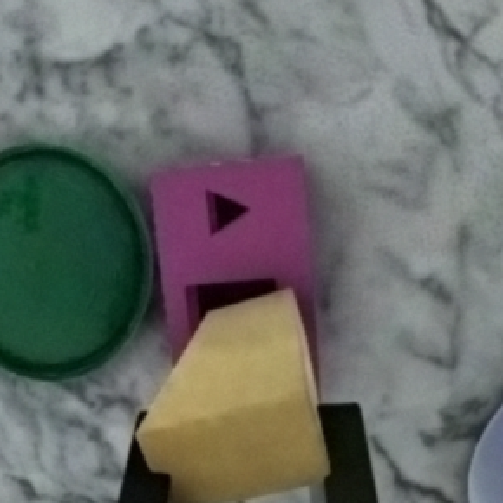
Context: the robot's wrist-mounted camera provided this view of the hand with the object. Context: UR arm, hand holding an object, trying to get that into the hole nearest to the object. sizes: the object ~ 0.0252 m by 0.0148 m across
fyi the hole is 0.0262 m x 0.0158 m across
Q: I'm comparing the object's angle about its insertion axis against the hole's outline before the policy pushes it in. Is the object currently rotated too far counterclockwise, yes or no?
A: Yes.
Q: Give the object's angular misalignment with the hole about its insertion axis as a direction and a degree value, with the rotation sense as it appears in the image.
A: anticlockwise 12 deg
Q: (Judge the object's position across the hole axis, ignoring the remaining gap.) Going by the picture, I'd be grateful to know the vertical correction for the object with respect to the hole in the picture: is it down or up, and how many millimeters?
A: Up, 3.6 mm
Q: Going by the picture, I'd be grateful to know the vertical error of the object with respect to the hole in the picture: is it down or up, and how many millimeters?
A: Down, 3.6 mm
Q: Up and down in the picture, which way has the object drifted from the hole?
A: Down
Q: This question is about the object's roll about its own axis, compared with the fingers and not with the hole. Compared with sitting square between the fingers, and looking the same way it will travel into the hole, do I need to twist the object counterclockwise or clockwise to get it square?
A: clockwise
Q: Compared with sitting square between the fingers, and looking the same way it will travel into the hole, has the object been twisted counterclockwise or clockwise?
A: counterclockwise
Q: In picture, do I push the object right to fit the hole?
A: No
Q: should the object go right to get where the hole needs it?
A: no
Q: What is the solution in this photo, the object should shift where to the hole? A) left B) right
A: A
